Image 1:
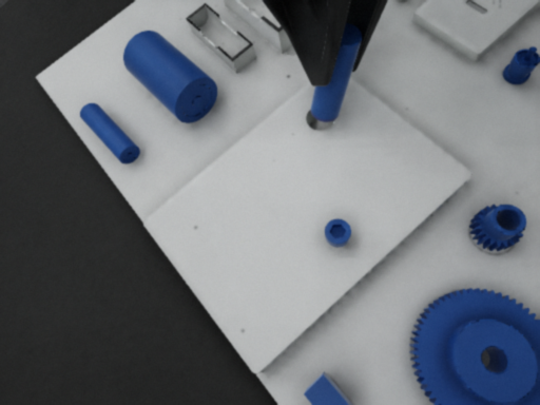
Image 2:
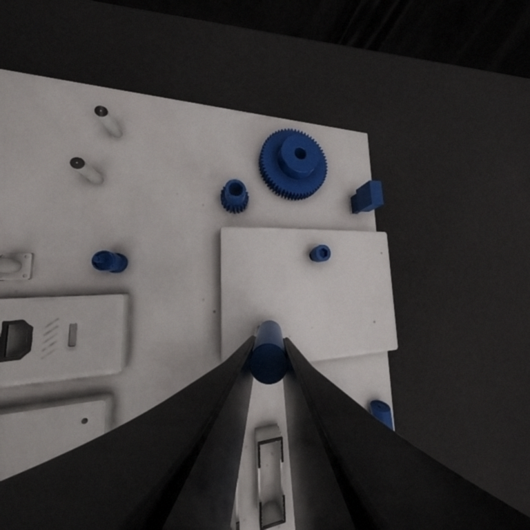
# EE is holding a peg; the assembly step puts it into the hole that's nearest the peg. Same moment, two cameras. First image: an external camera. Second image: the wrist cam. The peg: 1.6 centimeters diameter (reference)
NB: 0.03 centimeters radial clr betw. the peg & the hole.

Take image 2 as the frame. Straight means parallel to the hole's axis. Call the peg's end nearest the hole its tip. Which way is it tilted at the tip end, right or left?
right
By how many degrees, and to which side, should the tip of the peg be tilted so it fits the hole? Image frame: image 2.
15° to the left
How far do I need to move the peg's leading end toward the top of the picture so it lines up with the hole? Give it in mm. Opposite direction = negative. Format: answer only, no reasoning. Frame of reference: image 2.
-4.5
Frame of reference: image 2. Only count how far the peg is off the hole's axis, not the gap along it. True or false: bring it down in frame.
True
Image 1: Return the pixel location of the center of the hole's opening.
[320, 117]
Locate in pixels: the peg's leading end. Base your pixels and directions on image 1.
[324, 111]
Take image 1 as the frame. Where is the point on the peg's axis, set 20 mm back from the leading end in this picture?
[331, 84]
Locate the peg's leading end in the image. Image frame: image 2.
[269, 332]
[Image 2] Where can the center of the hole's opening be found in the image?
[265, 334]
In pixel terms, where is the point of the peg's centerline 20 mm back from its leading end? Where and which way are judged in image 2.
[269, 341]
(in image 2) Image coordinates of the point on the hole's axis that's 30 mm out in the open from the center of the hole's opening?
[276, 348]
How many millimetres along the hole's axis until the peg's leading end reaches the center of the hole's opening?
11.9 mm
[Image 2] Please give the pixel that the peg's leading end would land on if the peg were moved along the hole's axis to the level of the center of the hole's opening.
[266, 327]
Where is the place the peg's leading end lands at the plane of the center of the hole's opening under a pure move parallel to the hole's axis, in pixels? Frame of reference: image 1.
[325, 122]
